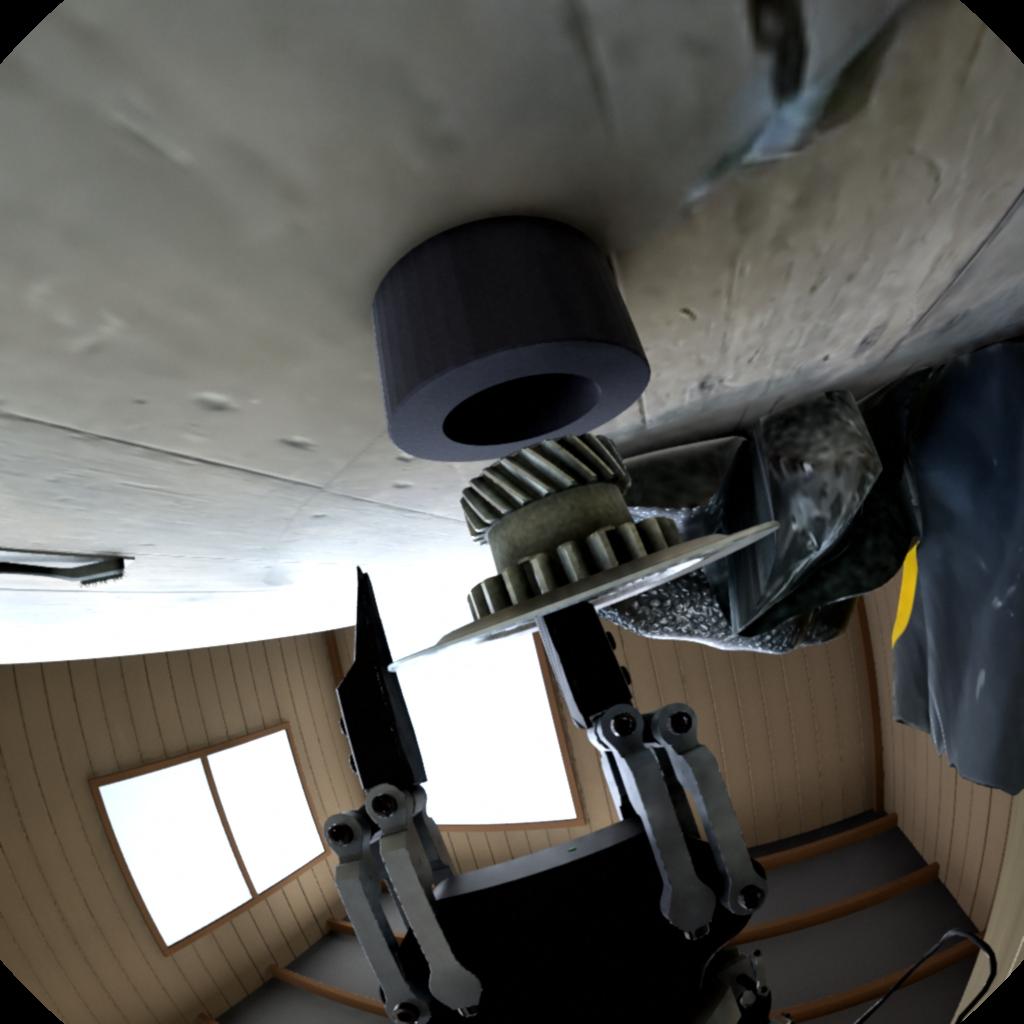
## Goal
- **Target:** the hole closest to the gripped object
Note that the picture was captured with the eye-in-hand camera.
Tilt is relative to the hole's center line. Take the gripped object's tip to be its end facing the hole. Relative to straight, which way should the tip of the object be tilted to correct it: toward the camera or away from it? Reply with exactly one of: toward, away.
toward
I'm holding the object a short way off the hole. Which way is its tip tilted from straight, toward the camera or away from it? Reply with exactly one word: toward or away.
away
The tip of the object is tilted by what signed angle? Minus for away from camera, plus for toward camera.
-5°
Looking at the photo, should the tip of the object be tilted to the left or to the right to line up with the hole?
To the right.
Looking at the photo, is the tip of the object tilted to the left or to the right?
To the left.
